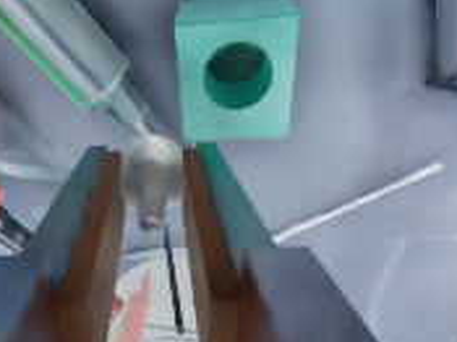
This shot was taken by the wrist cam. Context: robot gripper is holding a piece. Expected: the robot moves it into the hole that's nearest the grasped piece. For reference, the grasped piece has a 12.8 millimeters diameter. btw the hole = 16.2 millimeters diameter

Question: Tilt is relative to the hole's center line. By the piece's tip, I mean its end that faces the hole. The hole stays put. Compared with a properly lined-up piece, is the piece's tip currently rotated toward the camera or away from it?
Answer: The tip is rotated 2° toward the camera.
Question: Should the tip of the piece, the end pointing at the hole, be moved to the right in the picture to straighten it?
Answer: Yes
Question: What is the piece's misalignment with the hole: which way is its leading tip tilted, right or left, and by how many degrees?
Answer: Left, 6 degrees
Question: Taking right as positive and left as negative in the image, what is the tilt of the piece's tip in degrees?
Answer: -6°
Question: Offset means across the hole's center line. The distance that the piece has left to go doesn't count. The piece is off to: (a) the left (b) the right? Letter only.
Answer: a
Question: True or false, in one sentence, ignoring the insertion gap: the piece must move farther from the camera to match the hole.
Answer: False, it must not move farther from the camera.
